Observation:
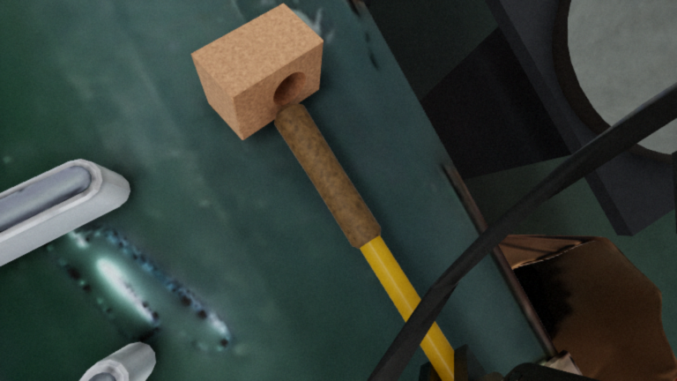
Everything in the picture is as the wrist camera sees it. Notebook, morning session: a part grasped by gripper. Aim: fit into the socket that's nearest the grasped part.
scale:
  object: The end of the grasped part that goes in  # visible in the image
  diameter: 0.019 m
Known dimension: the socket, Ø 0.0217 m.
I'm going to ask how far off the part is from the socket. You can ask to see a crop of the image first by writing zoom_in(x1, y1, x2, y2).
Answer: zoom_in(210, 20, 410, 220)
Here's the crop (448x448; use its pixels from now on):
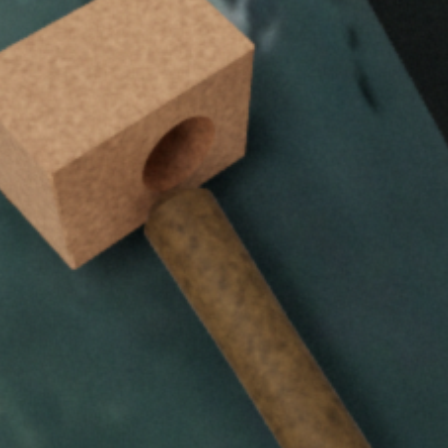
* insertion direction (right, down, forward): [-0.67, -0.71, 0.22]
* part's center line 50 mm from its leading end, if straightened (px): (311, 349)
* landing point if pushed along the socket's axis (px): (163, 195)
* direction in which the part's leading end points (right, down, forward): [-0.53, -0.82, 0.20]
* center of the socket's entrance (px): (179, 154)
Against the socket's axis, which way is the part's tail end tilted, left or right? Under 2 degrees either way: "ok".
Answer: left
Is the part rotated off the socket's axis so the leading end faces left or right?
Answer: right
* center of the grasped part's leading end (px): (172, 205)
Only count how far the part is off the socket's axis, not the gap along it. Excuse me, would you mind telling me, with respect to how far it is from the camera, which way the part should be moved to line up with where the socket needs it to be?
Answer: Nearer the camera
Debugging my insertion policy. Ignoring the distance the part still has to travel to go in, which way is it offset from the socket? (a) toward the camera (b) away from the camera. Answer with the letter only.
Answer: b
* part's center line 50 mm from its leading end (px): (281, 374)
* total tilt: 10 degrees
